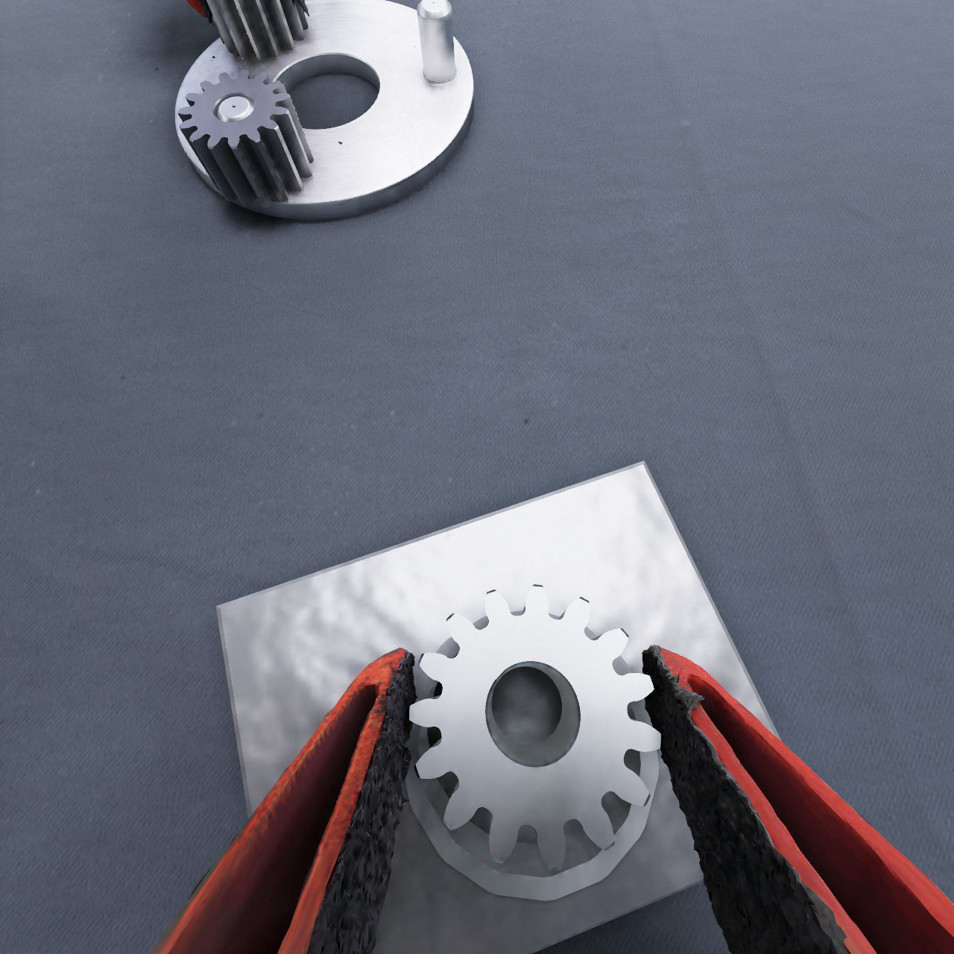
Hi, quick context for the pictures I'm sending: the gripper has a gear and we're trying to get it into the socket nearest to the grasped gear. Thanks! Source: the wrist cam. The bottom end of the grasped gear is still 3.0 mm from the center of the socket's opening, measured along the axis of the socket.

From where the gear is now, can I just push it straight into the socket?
Not yet. Swing the gear's rear end 5 degrees toward the bottom of the picture, pivoting on its leading end. Move the gear 8.0 mm toward the bottom of the picture. Then guide it straight in.
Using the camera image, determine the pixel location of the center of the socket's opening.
(528, 742)
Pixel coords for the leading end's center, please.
(526, 704)
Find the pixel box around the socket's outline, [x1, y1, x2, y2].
[418, 626, 639, 876]
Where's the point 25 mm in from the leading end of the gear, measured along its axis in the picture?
(532, 711)
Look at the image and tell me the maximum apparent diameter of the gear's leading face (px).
219 px
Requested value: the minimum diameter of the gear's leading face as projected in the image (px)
194 px
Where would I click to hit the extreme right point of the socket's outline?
(640, 743)
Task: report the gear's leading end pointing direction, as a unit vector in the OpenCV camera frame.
[0.06, 0.40, 0.91]
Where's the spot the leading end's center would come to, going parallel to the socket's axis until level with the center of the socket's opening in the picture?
(525, 702)
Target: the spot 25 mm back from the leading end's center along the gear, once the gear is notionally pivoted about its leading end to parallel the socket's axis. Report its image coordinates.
(538, 728)
